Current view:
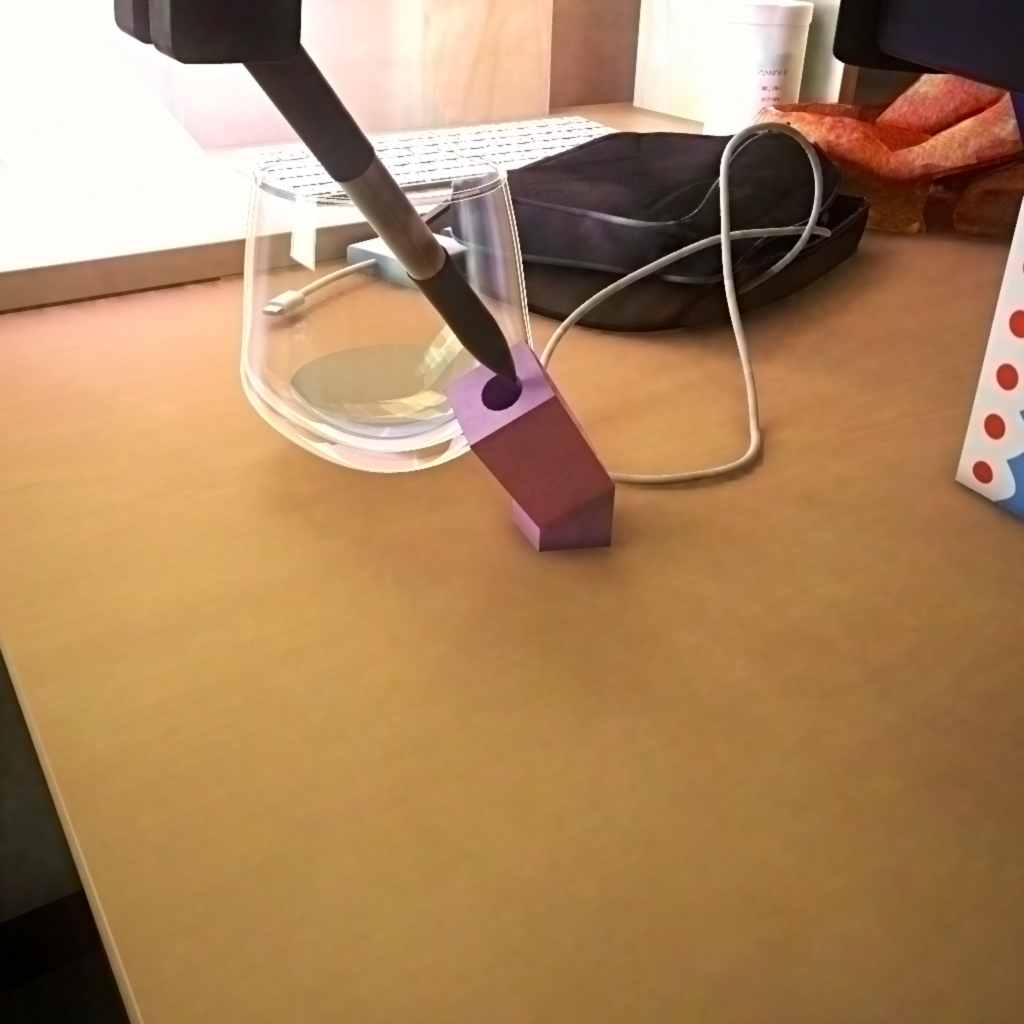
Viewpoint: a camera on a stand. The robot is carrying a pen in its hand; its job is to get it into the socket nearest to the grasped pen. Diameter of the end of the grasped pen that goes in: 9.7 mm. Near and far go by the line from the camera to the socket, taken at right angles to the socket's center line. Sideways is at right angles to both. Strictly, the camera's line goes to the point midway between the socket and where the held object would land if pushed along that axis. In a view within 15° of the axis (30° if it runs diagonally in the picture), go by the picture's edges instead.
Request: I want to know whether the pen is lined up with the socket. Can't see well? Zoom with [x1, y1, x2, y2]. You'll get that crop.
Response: [450, 290, 580, 420]
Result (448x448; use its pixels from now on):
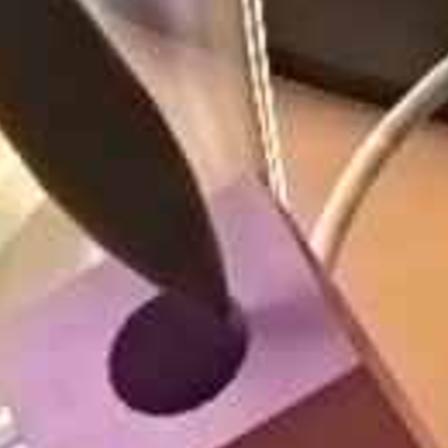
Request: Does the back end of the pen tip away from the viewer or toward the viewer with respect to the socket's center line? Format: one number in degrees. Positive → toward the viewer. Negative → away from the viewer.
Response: 2
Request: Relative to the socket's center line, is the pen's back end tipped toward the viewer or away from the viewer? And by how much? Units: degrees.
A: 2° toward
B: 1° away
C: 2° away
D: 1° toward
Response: A
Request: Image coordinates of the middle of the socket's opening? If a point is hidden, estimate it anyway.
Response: (178,350)
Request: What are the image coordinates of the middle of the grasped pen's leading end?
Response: (222,312)
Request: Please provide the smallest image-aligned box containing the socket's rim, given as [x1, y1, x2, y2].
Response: [108, 284, 249, 416]
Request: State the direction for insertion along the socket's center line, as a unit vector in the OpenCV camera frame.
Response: [0.38, 0.43, 0.82]
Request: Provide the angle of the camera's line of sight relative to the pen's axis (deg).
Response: 38°
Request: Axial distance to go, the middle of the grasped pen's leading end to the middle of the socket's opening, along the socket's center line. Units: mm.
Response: 1.7 mm
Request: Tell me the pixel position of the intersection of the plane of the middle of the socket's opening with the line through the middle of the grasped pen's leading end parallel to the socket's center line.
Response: (231,324)
